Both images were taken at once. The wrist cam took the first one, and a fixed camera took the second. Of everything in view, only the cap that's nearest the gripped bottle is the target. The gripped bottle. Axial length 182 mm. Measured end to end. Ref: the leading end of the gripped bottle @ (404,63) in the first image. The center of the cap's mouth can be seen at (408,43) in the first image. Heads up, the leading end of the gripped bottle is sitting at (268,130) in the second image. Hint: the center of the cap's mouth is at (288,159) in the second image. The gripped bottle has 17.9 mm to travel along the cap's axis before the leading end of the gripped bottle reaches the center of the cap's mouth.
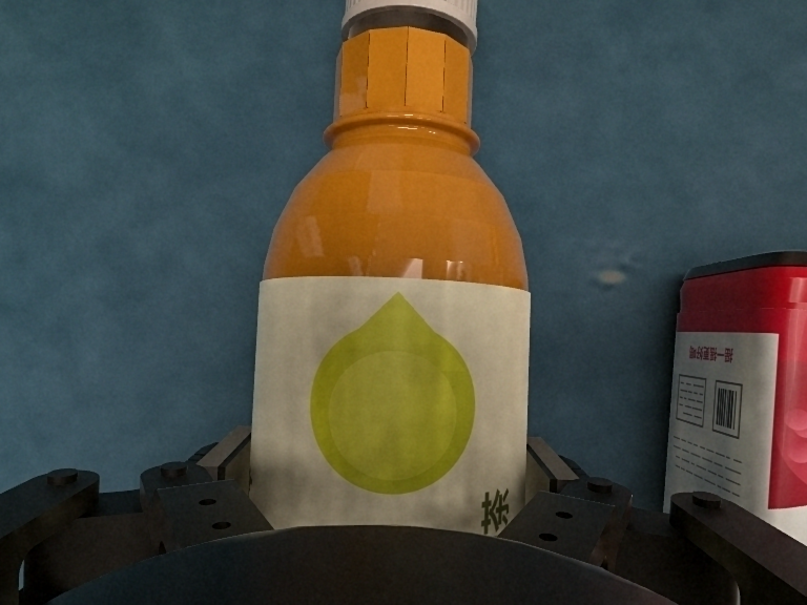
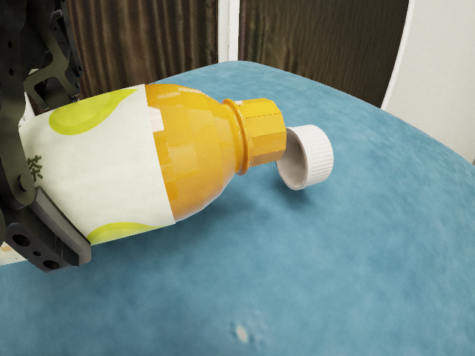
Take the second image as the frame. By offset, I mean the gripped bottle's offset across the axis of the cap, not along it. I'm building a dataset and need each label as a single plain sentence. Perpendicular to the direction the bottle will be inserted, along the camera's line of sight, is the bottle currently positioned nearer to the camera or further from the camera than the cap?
It is positioned nearer to the camera.
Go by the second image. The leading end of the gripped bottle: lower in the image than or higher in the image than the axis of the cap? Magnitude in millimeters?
higher, 19 mm
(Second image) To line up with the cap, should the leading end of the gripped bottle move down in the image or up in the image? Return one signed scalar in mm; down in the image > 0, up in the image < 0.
19
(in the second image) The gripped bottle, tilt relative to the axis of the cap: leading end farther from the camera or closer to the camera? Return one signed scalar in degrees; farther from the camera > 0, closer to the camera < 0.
2
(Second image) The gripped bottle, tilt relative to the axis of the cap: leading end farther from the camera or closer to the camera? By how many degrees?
farther, 2°
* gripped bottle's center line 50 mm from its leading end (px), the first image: (397,253)
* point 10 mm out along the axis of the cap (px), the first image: (406,75)
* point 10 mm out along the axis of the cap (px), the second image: (275,162)
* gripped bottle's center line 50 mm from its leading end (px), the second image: (176,149)
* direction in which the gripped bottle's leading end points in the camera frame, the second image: [0.92, -0.24, 0.31]
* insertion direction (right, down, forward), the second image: [0.93, -0.23, 0.28]
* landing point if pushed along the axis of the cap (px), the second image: (295,125)
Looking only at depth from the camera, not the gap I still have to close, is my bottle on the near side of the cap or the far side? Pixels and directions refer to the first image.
It's on the near side.
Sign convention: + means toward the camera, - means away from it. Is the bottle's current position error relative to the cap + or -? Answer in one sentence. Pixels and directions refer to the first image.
The error is +.
